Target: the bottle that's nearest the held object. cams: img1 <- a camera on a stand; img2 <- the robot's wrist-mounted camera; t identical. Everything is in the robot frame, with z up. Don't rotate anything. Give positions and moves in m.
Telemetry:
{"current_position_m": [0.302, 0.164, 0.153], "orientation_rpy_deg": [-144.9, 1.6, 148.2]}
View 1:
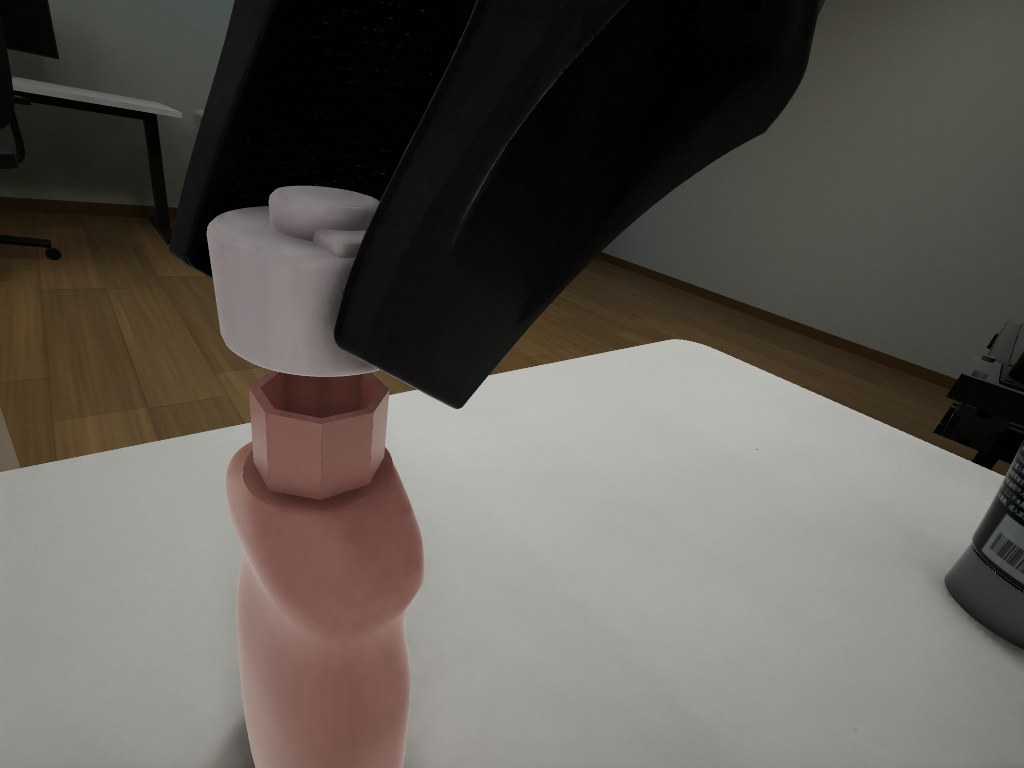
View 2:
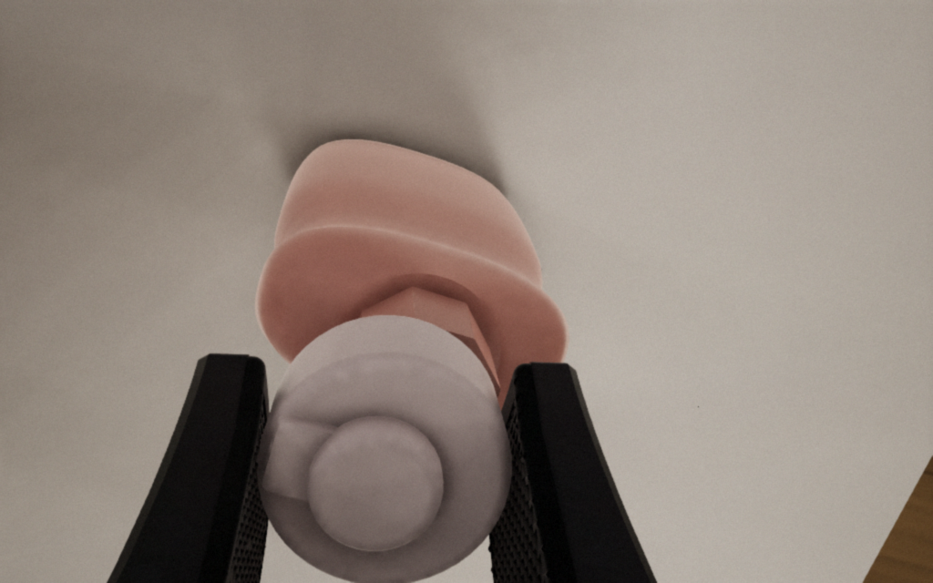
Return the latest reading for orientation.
[-144.9, 1.6, 148.2]

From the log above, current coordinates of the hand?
[0.302, 0.164, 0.153]

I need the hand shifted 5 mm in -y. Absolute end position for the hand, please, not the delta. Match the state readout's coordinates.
[0.302, 0.159, 0.153]

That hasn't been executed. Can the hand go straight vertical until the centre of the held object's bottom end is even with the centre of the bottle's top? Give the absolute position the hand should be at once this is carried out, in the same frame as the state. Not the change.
[0.302, 0.164, 0.142]
